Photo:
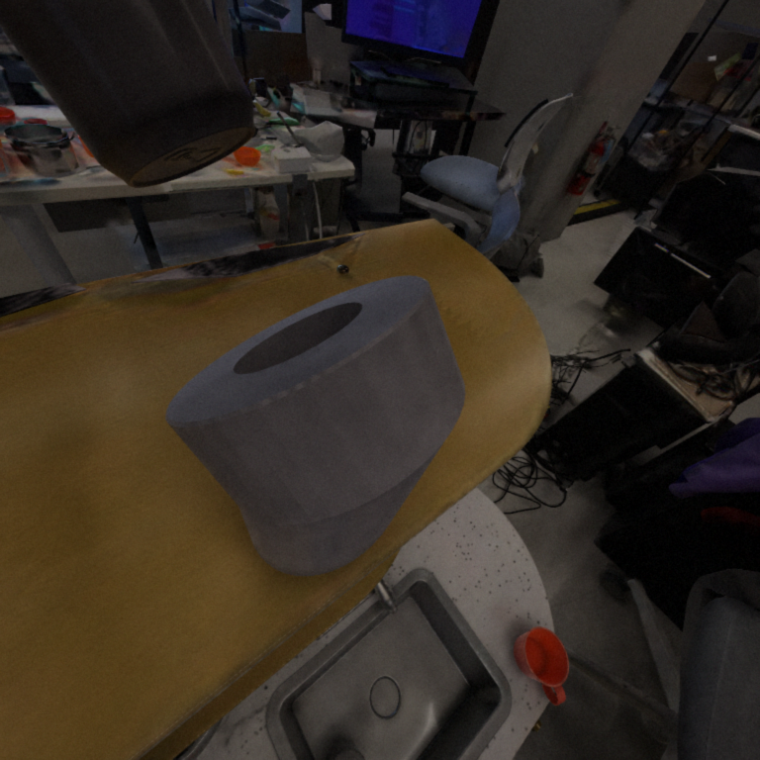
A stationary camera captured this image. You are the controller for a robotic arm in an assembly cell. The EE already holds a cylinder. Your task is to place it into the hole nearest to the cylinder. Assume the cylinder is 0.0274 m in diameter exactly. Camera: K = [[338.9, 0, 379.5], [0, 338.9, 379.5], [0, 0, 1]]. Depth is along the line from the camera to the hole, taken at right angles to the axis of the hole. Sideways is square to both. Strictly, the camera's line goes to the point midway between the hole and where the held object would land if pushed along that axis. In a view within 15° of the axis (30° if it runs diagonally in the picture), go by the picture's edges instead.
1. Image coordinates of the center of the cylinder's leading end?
[195, 158]
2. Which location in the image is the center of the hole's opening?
[298, 334]
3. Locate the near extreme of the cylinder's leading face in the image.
[186, 143]
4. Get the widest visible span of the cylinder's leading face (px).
144
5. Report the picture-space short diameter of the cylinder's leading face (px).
30
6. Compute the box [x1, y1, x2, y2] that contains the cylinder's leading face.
[125, 125, 258, 189]
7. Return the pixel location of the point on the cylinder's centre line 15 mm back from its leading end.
[132, 51]
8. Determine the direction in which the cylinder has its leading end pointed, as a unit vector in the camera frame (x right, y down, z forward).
[0.38, 0.78, 0.50]
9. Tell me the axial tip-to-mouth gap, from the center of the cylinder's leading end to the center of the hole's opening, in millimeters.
36.3
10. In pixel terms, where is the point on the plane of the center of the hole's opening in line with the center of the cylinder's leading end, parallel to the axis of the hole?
[296, 337]
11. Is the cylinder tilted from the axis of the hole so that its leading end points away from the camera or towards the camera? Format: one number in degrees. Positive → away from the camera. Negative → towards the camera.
5.4
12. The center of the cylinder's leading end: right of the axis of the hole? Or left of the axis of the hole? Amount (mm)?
0.7 mm left
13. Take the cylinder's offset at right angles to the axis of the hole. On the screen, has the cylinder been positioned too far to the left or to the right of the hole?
It has been positioned too far to the left.
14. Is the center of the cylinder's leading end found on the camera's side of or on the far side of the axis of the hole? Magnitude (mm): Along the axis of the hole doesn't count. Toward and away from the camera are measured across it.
2.1 mm to the camera's side
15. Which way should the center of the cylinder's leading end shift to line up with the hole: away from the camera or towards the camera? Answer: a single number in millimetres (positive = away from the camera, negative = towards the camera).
2.1
